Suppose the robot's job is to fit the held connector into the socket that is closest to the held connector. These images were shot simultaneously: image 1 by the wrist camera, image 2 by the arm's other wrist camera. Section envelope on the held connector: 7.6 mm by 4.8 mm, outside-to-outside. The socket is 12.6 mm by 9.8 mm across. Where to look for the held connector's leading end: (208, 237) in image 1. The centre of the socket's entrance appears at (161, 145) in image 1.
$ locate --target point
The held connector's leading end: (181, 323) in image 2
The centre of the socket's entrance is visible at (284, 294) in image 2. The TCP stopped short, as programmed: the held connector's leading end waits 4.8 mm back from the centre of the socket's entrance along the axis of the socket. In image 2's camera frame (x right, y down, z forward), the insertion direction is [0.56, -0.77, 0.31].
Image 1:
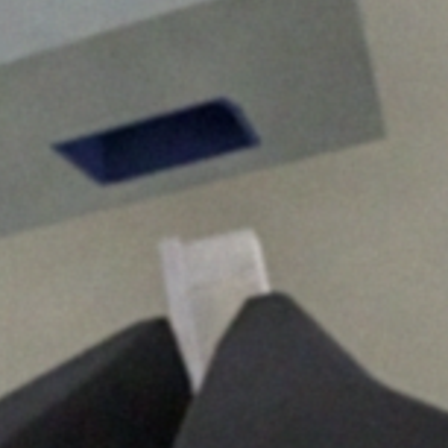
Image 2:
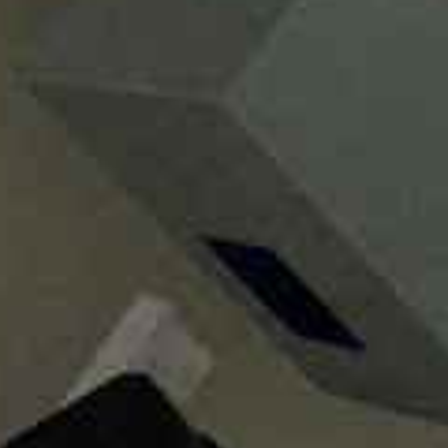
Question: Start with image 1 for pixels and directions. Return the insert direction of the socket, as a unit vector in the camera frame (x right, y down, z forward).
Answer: [-0.17, -0.94, 0.30]
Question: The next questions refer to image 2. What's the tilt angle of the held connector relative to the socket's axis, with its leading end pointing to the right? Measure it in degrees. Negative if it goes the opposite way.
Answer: -1
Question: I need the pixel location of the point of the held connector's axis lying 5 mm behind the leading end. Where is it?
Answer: (148, 371)
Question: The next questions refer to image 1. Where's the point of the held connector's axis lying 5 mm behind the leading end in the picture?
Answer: (219, 294)
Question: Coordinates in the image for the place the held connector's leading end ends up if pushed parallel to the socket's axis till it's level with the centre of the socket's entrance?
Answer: (198, 184)
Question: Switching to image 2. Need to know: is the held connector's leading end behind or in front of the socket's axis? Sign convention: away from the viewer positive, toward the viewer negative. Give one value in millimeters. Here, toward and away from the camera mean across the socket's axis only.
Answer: 8.7
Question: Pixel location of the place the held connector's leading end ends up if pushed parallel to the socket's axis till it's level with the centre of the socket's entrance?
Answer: (213, 278)
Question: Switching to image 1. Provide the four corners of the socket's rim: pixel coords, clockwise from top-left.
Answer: (58, 145), (225, 98), (255, 145), (106, 184)
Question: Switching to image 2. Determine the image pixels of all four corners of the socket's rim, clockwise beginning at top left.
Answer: (203, 238), (273, 253), (365, 349), (293, 331)
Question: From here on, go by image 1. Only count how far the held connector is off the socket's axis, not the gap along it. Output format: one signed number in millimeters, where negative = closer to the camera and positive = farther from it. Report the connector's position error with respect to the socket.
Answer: 9.9
